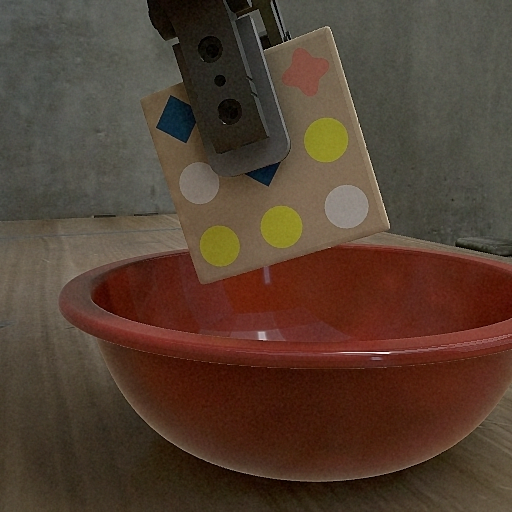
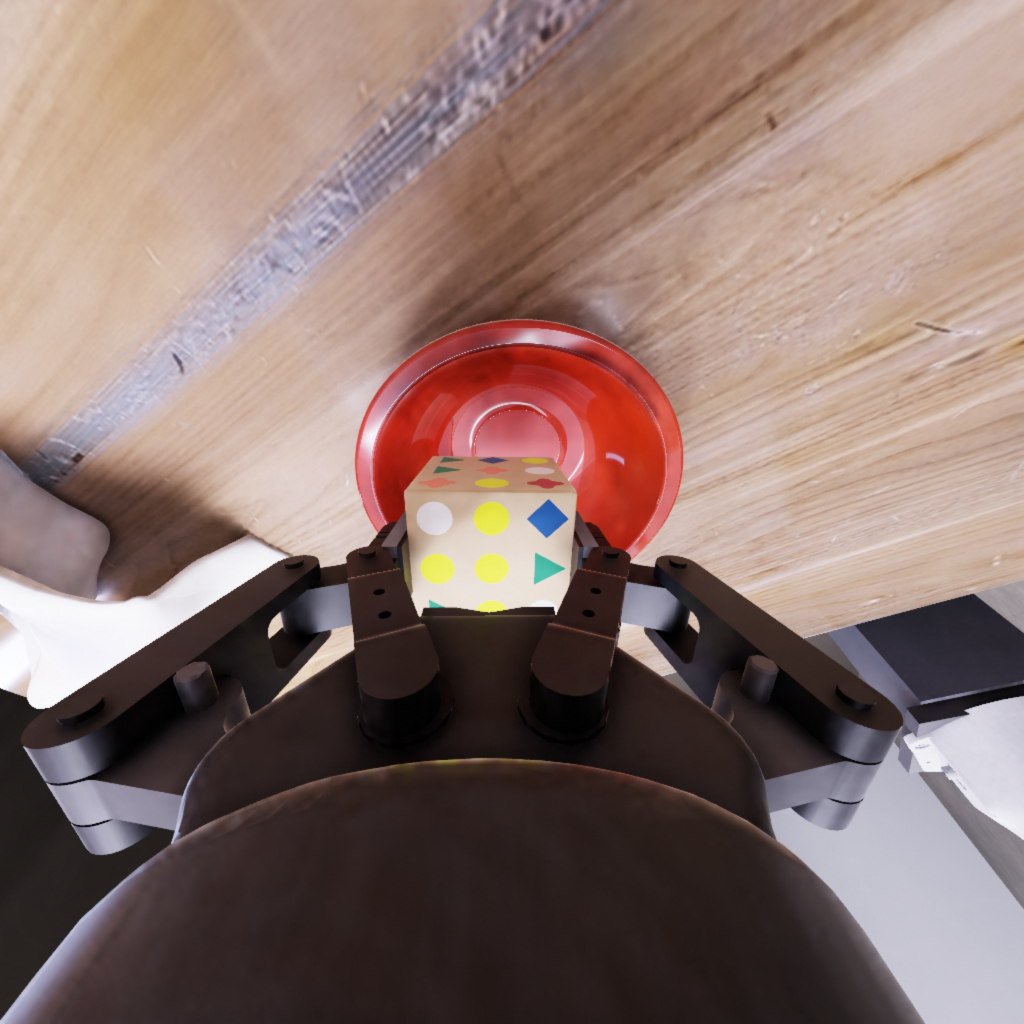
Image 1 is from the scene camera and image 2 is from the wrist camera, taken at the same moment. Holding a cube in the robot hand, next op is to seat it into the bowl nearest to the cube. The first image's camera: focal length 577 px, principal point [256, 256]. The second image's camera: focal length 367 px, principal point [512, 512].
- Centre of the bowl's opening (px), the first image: [305, 275]
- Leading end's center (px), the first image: [303, 247]
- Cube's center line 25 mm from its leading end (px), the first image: [280, 173]
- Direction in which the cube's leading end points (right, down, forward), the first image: [0.30, 0.95, 0.08]
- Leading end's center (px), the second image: [493, 512]
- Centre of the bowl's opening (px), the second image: [519, 497]
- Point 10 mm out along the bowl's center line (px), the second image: [519, 509]
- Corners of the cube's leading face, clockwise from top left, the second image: [432, 455], [553, 456], [547, 563], [438, 563]
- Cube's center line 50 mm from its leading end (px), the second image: [491, 560]
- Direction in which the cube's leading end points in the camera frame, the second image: [-0.04, -0.34, 0.94]
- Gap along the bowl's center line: 12.0 mm
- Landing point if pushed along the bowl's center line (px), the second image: [493, 498]
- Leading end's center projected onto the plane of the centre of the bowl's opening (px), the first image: [303, 283]

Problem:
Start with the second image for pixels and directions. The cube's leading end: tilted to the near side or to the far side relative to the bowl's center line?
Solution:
Far side

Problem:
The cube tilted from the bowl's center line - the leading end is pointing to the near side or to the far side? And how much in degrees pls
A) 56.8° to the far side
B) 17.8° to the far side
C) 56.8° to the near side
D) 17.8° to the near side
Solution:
B

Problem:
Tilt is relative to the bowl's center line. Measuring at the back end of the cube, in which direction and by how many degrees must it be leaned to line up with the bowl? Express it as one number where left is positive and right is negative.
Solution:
+1.6°

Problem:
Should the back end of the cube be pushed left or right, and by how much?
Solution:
Left, 1.6°

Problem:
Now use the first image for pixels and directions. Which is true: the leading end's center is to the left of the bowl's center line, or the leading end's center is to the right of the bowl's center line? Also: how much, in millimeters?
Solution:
Left, 0.7 mm
